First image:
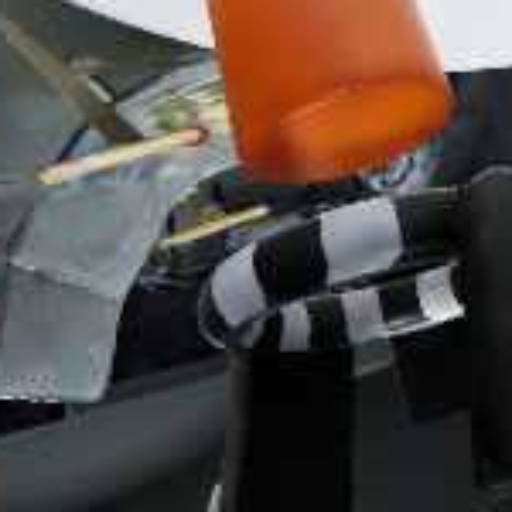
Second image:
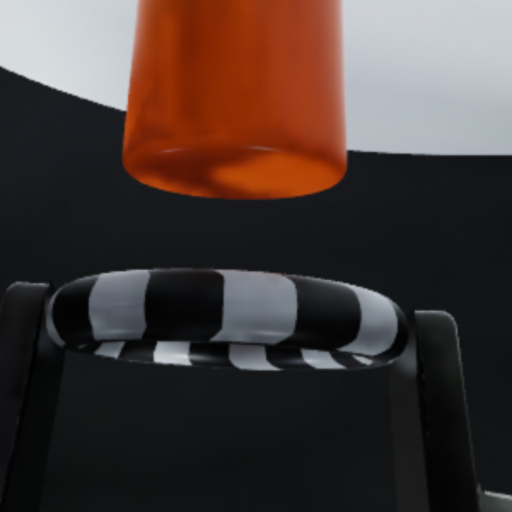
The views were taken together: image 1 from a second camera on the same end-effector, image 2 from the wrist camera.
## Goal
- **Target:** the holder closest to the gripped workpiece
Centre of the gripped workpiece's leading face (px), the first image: (382, 248)
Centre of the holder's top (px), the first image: (352, 142)
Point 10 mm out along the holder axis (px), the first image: (366, 192)
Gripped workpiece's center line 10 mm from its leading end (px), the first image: (394, 307)
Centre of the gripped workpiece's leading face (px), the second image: (229, 296)
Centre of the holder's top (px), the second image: (233, 181)
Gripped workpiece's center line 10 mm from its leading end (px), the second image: (226, 356)
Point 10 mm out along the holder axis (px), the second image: (231, 237)
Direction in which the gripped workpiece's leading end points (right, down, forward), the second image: [0.06, -0.93, 0.35]
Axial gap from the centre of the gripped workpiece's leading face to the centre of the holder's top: 20.4 mm
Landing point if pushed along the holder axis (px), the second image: (233, 181)
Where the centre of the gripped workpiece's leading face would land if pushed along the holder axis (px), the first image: (351, 142)
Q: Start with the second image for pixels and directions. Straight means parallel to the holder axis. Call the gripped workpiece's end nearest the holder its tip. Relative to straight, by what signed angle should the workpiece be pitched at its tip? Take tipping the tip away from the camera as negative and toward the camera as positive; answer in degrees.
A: +5°
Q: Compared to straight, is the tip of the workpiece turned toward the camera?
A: No
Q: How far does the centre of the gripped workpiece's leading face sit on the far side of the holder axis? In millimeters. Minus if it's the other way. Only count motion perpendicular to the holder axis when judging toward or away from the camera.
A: -0.2
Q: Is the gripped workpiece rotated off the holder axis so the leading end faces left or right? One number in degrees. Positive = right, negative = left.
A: 1
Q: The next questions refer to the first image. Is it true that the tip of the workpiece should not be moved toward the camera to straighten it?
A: No
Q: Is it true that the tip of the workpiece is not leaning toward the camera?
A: Yes
